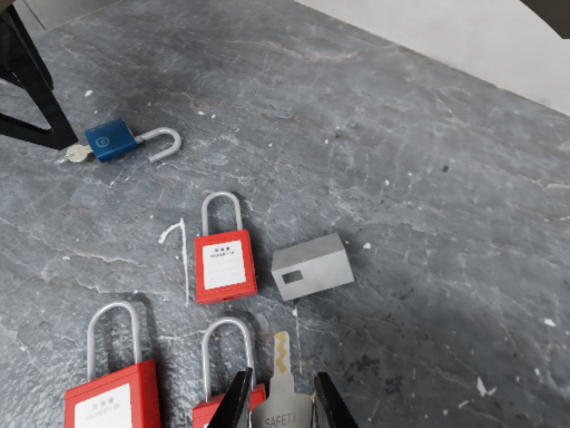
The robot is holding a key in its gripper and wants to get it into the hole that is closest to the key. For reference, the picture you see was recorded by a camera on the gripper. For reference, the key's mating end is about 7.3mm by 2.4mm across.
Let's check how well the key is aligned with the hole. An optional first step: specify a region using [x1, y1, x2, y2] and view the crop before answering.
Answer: [200, 240, 380, 420]
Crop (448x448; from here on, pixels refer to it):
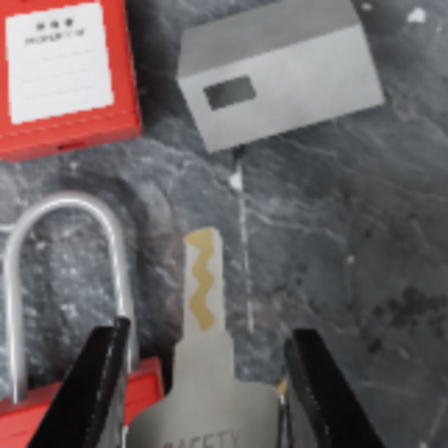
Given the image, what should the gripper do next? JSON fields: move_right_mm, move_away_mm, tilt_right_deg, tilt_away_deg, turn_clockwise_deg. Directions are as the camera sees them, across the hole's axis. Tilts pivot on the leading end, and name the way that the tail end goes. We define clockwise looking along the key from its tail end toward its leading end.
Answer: {"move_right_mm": 5.9, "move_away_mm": -12.8, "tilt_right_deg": -2, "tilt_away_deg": 0, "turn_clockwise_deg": -2}
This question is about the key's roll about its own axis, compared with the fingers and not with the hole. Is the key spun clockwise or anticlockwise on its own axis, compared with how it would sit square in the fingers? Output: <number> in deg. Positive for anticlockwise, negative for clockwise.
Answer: 18
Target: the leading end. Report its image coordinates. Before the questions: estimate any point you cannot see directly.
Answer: (202, 232)
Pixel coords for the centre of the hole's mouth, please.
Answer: (230, 92)
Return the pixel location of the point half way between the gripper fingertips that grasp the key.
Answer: (206, 364)
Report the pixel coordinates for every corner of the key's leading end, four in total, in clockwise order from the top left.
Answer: (184, 232), (217, 224), (220, 232), (188, 240)
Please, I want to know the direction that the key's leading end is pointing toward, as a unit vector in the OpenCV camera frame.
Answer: [-0.01, -0.32, 0.95]
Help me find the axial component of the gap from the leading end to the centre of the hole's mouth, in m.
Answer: 0.0309 m
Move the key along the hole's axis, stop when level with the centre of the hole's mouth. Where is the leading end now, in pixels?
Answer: (206, 135)
